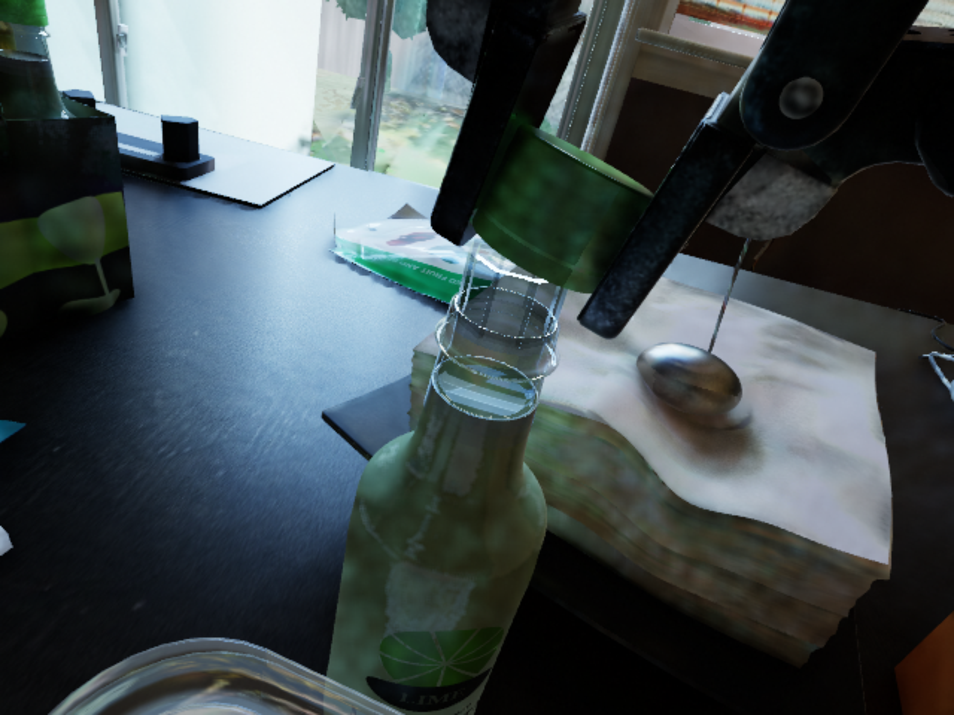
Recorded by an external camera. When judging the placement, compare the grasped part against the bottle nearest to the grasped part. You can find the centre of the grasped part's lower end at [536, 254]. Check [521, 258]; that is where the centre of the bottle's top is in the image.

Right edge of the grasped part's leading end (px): [600, 287]
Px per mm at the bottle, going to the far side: 1.9
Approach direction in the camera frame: [-0.22, 0.83, 0.51]
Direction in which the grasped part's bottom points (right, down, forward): [-0.43, 0.79, 0.44]
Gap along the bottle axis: 2.9 mm
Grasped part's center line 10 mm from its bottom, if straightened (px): [552, 198]
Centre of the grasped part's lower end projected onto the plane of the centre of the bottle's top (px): [532, 269]
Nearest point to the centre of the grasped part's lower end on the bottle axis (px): [525, 243]

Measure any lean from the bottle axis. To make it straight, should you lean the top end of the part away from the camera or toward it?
toward

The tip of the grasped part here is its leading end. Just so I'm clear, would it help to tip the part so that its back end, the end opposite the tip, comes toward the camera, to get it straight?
Yes

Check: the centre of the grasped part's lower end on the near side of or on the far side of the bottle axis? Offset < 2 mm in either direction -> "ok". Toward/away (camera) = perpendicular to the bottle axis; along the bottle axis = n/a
Near side

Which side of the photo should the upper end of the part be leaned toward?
The left.

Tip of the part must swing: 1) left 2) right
2

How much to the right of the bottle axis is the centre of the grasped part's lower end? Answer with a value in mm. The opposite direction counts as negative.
2.4

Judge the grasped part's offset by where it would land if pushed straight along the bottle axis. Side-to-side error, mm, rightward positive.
2.4 mm
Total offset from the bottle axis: 4.5 mm
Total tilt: 13.3°
